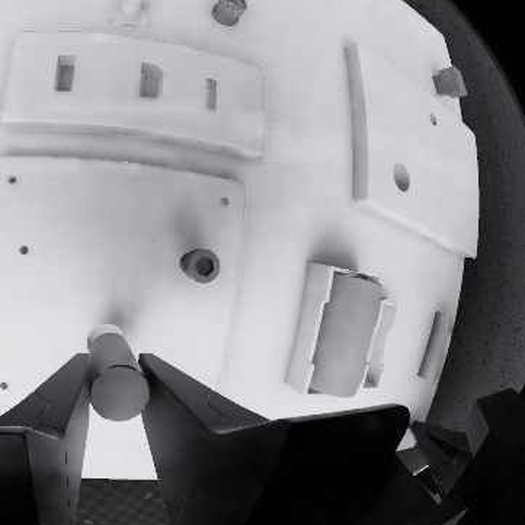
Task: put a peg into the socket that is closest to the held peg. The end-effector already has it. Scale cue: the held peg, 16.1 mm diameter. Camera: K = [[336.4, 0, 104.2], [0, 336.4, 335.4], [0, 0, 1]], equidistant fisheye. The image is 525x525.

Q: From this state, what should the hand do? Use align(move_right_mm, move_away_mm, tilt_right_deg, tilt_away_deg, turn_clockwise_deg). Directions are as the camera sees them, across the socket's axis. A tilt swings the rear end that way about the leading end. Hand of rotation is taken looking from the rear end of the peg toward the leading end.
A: align(-0.4, -0.5, 0, 5, 0)
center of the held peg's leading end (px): (109, 351)
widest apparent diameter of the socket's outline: 40 px
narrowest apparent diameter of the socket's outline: 38 px
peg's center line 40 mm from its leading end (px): (117, 383)
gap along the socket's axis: 10 mm
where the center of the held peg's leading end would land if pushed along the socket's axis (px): (108, 344)
